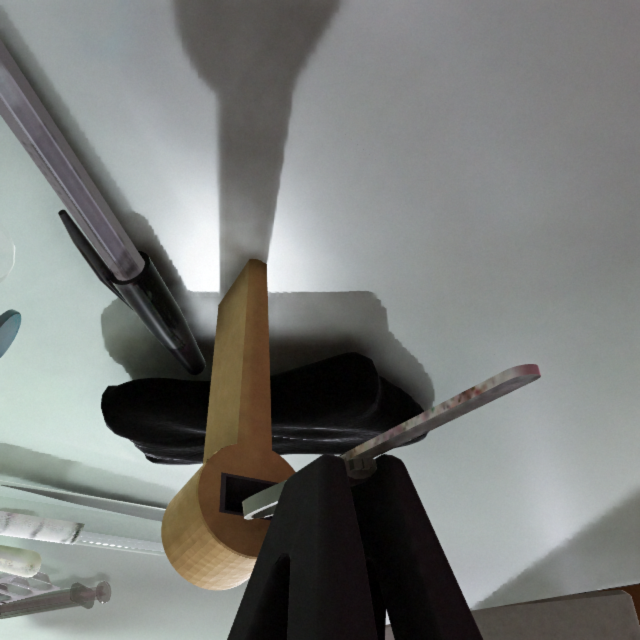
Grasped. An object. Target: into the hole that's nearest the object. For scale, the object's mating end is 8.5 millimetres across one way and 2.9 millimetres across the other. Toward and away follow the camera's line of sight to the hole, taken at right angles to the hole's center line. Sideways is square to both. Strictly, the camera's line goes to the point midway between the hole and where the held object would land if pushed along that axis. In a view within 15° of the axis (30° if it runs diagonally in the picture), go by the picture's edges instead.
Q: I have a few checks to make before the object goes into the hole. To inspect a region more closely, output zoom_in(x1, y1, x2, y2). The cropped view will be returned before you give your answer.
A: zoom_in(160, 450, 320, 610)
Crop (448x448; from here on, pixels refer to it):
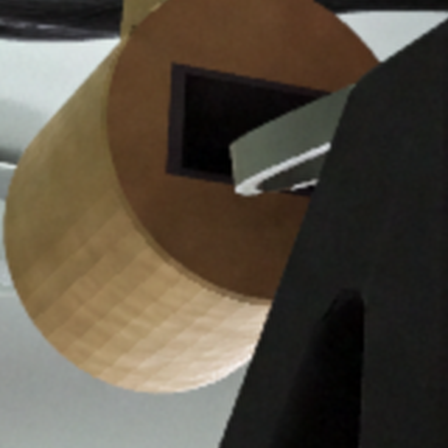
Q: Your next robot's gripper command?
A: Swing the object's rear end 6° up in the image and 8° away from the camera, pivoting on its leading end. Roll it 13° clockwise, as seen from its rear end. Move the object 2.0 mm up in the image and 5.9 mm away from the camera. Then slide it straight in.
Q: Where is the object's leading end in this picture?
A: x=261, y=172
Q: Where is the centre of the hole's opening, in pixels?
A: x=264, y=133
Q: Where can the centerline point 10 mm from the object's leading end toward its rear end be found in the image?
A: x=317, y=145
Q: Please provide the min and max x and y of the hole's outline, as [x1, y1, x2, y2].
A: [181, 73, 342, 194]
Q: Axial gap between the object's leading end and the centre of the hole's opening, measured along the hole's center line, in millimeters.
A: 5.8 mm
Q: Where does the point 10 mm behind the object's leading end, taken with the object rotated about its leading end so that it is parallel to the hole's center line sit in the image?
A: x=320, y=120
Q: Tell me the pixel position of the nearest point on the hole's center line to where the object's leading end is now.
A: x=295, y=105
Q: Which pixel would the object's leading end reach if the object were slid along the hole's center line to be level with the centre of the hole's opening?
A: x=229, y=200
